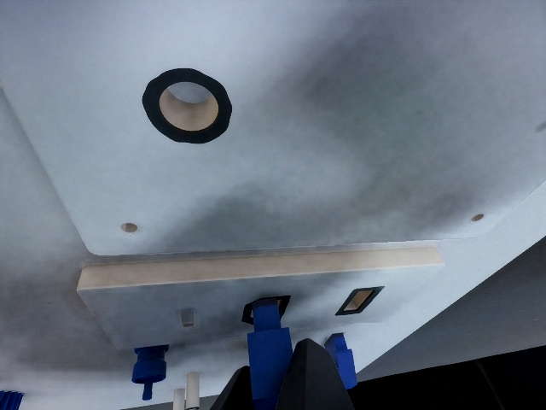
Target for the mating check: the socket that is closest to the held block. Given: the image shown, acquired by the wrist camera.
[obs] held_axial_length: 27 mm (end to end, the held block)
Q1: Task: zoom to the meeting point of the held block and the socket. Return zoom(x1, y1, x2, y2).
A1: zoom(170, 190, 390, 410)
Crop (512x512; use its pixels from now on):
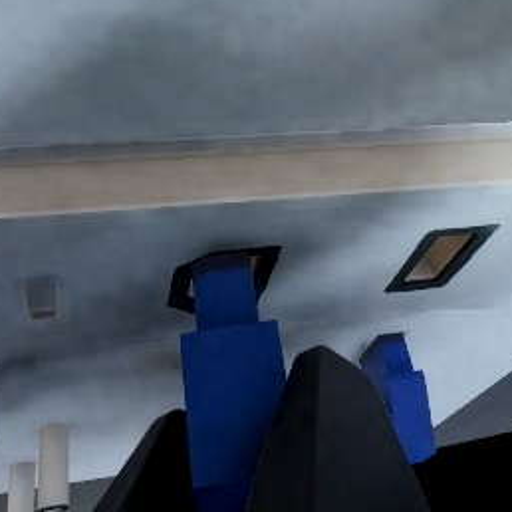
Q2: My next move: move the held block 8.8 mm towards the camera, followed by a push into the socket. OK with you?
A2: Not yet. That move goes the wrong way. Move the held block 8.8 mm away from the camera. Then slide it straight in.
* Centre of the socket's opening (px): [221, 283]
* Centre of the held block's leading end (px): [221, 279]
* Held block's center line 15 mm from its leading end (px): [235, 391]
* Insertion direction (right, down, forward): [-0.16, -0.74, 0.65]
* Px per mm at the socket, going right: 6.4
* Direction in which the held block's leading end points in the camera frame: [-0.14, -0.73, 0.67]
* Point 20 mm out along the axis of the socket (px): [241, 424]
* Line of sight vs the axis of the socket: 68 deg
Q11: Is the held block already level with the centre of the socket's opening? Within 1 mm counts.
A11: No
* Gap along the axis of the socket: 3.0 mm
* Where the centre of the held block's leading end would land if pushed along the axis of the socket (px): [218, 260]
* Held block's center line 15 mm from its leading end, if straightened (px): [237, 391]
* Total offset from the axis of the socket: 8.8 mm
